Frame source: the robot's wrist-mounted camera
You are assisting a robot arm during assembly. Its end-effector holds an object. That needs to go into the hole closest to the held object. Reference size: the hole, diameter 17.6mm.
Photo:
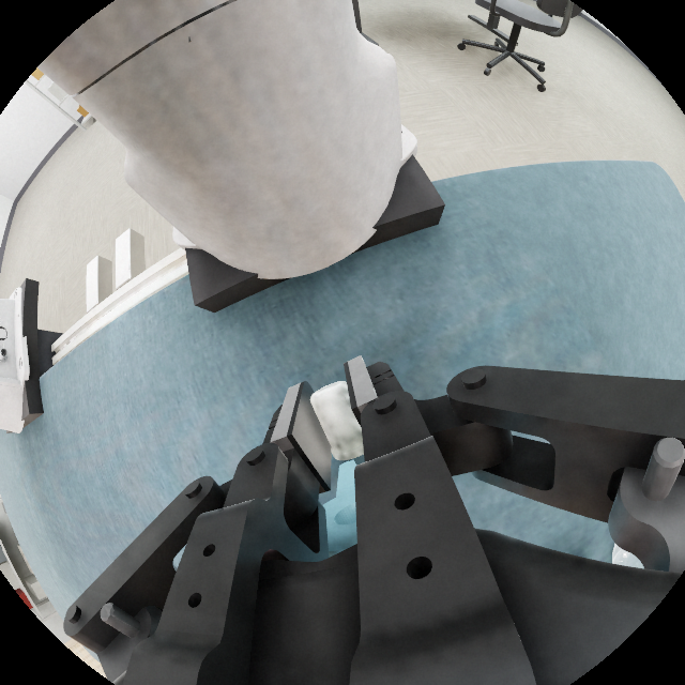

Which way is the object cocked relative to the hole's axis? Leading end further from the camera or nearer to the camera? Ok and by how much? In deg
further, 10°

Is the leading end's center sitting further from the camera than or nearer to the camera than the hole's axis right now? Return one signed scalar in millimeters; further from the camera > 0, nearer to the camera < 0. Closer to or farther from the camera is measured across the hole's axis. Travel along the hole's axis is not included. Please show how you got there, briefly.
Leading end at (355, 447), hole at (356, 511)
Gap along the axis ≈ 23.5 mm
Pushed straight in, it lands at (381, 503)
Its miss has a component of 3.4 px nearer to the camera
Scale that way ≈ 1.08 px/mm
Offset = 3.4 / 1.08 = 3.1 mm
Answer: -3.1

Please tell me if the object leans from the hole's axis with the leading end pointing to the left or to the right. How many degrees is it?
right, 2°
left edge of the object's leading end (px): (334, 457)
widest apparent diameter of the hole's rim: 48 px
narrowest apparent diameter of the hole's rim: 19 px
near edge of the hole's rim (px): (359, 520)
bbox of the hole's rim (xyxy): [333, 498, 378, 524]
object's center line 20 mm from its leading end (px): (331, 396)
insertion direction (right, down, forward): [0.40, 0.90, -0.14]
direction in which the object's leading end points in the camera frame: [0.41, 0.91, 0.04]
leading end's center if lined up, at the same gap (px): (329, 457)
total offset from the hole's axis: 10.1 mm
